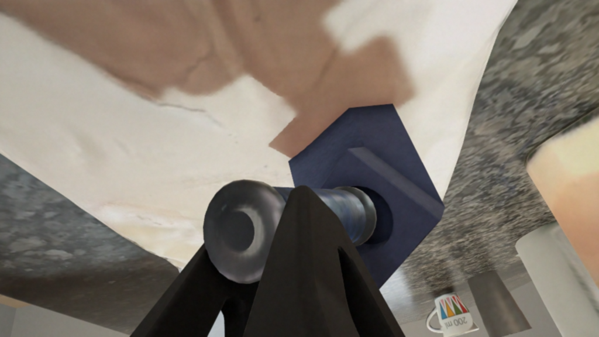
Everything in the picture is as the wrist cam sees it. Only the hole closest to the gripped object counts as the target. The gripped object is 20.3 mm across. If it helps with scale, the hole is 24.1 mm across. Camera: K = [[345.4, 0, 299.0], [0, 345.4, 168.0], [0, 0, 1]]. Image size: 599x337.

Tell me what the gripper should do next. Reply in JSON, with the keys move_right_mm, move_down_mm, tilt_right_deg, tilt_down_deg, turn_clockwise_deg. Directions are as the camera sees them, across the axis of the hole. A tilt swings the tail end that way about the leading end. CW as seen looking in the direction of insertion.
{"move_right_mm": 2.2, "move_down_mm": 2.0, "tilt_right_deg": 4, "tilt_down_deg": 9, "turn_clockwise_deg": 0}
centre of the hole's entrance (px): (358, 219)
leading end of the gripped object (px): (348, 216)
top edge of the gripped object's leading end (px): (350, 186)
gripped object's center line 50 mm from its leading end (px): (262, 227)
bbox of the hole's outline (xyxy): [326, 185, 393, 253]
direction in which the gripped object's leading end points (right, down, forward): [0.49, 0.07, 0.87]
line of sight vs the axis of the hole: 21°
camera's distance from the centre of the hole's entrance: 12.5 cm
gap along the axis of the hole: 5 mm
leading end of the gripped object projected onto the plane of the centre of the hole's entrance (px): (352, 213)
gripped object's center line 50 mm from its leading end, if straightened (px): (275, 265)
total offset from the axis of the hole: 3 mm
